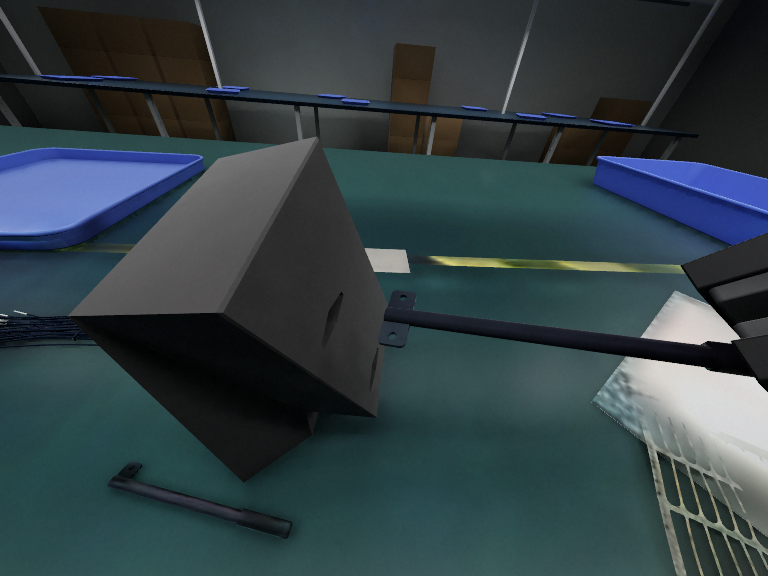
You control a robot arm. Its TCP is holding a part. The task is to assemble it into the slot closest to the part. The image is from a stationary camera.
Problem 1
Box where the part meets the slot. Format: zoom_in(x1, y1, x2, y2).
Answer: zoom_in(270, 90, 740, 560)
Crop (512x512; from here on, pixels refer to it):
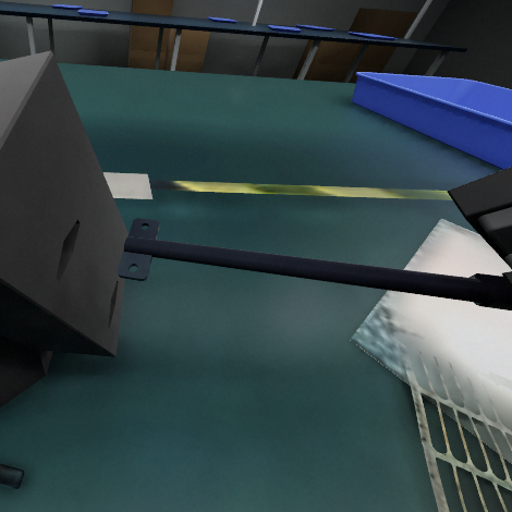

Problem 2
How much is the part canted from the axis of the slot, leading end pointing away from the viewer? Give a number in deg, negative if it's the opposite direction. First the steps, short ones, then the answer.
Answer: If it were straight, the part would be seen about 75° from end-on
It's seen about 74° from end-on
Its rear end leans 75 - 74 = 1° toward the viewer, so its leading end points away from the viewer
Final answer: 1

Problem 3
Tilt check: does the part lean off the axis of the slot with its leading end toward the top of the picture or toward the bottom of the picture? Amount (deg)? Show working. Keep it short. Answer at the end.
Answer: Leading end at (125, 244)
50 mm back along its center line: (357, 274)
If it were straight, that would be at (353, 240)
The difference has a component of 34.0 px toward the bottom of the picture
At about 4.86 px/mm, that's 34.0 / 4.86 = 7.0 mm
Its rear end leans asin(7.0 / 50) = 8° that way, so its leading end points toward the top of the picture
Final answer: 8° up

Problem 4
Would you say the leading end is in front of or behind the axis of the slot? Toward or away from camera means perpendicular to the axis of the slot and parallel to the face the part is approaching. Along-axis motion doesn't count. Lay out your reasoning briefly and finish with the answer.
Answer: Leading end at (125, 244), slot at (68, 247)
Gap along the axis ≈ 18.2 mm
Pushed straight in, it lands at (62, 245)
Its miss has a component of 6.4 px toward the viewer
Scale that way ≈ 1.65 px/mm
Offset = 6.4 / 1.65 = 3.9 mm
Final answer: In front
